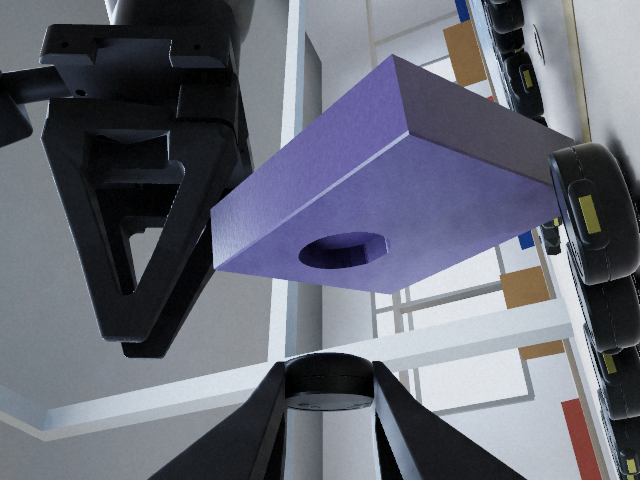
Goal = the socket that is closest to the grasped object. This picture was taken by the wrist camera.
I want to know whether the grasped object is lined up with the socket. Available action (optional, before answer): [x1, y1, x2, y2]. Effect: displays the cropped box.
[150, 160, 470, 480]
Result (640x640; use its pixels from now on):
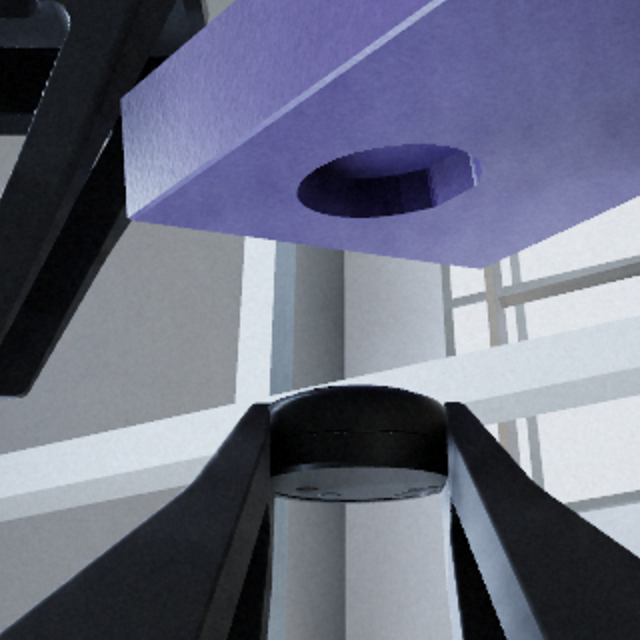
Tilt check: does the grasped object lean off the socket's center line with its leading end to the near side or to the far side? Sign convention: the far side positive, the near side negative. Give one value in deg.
2.2
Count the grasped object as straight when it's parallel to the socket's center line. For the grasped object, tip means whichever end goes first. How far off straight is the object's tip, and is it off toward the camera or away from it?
2.2°, away from the camera
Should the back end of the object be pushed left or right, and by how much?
Right, 6.0°
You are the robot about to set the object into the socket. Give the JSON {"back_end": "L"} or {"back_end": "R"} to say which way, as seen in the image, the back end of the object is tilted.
{"back_end": "L"}
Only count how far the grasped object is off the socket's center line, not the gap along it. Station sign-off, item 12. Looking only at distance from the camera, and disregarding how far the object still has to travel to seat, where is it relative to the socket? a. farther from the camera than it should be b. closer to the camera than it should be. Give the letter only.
b
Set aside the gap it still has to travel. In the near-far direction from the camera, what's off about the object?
It's too near the camera.
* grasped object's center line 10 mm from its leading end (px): (355, 468)
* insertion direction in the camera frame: [-0.12, -0.91, 0.39]
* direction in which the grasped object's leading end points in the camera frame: [-0.01, -0.91, 0.42]
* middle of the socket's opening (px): (390, 183)
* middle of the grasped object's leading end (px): (354, 399)
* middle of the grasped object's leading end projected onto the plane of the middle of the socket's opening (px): (325, 175)
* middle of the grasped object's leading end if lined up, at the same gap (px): (423, 400)
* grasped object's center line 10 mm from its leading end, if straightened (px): (362, 467)
